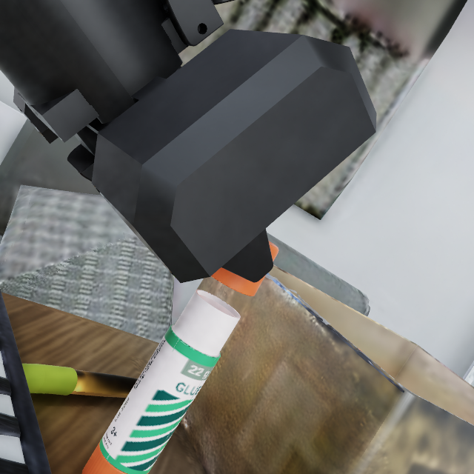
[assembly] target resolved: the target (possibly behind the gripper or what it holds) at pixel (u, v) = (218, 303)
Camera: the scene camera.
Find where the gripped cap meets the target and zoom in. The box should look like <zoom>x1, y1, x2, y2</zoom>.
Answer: <zoom>150, 260, 250, 360</zoom>
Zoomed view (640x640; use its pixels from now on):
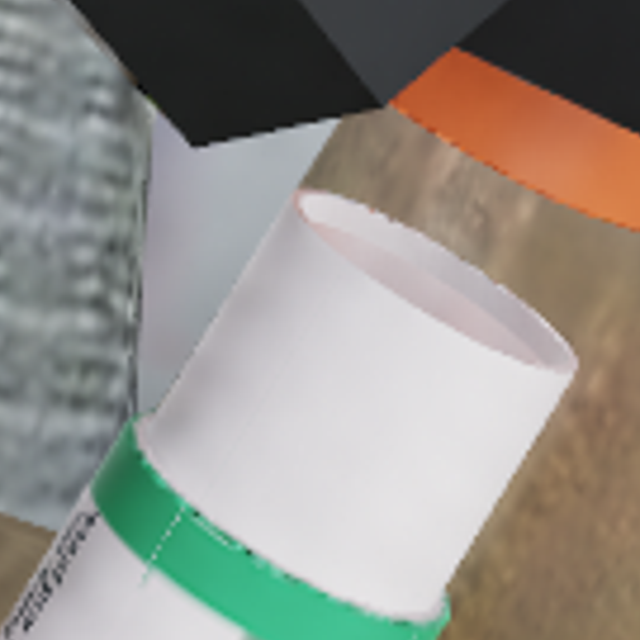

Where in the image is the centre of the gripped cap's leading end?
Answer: [498, 136]

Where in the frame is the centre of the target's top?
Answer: [435, 279]

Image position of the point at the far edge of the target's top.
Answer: [451, 251]

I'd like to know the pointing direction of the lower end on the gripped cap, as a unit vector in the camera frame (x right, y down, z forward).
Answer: [-0.48, 0.87, 0.08]

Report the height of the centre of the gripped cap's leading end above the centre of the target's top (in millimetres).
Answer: 10.7 mm

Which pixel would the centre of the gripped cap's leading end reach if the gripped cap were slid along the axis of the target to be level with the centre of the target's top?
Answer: [416, 270]

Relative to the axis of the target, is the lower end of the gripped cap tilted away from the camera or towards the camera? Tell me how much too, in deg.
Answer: Away, 0.4°

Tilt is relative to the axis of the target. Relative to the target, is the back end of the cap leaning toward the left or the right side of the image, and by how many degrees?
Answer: Toward the left side, 2.2 degrees

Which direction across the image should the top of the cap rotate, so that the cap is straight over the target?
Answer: Right

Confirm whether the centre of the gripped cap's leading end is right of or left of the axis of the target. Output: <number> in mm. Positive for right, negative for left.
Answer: -1.4

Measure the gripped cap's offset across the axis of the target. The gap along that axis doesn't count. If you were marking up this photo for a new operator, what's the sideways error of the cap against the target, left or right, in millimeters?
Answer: Left, 1.4 mm

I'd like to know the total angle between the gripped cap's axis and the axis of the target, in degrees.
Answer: 2.3°
